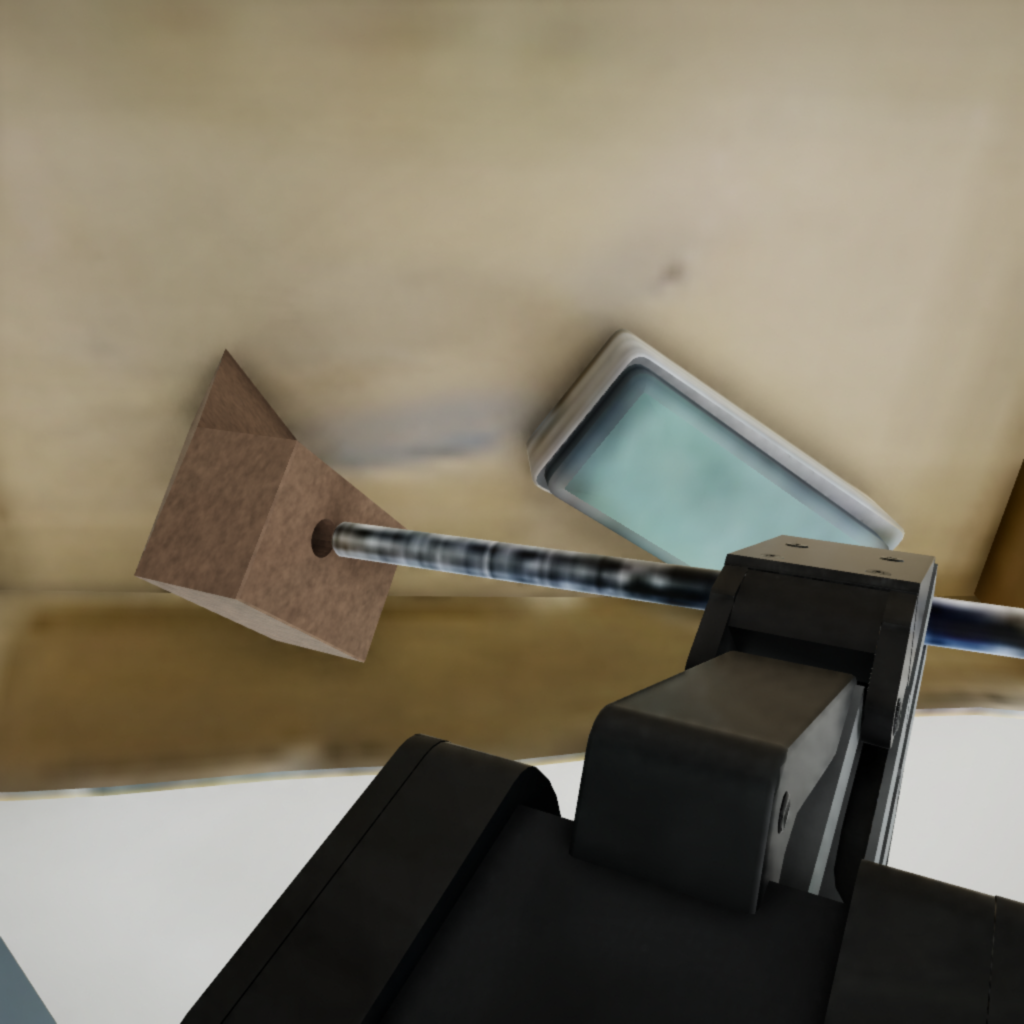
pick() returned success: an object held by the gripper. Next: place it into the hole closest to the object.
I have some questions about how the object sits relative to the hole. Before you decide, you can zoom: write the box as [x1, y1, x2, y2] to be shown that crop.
[280, 460, 440, 620]
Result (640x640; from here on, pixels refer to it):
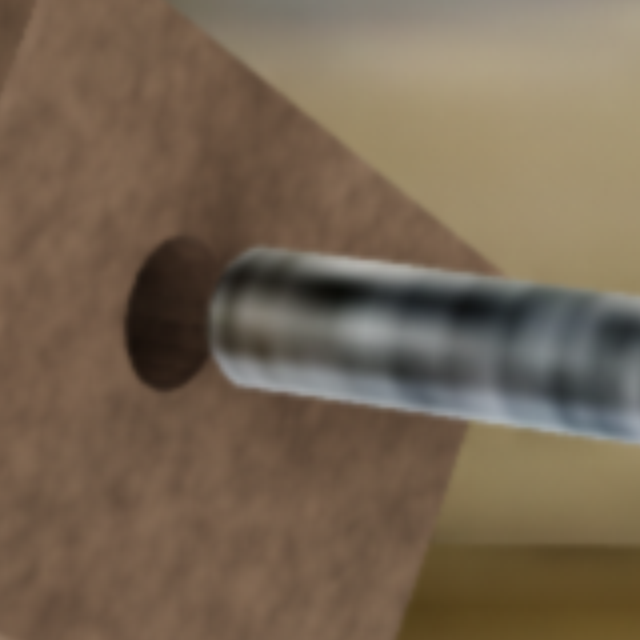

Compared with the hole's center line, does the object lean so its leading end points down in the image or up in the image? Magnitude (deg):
Down, 2 degrees

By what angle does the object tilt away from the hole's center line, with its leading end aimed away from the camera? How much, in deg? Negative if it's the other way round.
-1

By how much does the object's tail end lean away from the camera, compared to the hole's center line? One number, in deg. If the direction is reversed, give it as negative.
1

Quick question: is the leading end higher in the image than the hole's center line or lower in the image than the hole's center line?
Higher

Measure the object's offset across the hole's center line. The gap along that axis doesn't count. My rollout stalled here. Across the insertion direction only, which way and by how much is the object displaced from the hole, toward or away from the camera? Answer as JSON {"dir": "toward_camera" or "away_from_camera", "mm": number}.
{"dir": "away_from_camera", "mm": 1}
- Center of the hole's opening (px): (175, 313)
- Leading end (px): (238, 313)
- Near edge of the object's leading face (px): (198, 306)
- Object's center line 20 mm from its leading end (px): (551, 357)
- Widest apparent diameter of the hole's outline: 159 px
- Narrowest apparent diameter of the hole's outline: 95 px
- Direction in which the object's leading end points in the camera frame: [-0.91, -0.10, 0.40]
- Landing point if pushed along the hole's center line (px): (193, 305)
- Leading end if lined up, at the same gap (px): (220, 321)
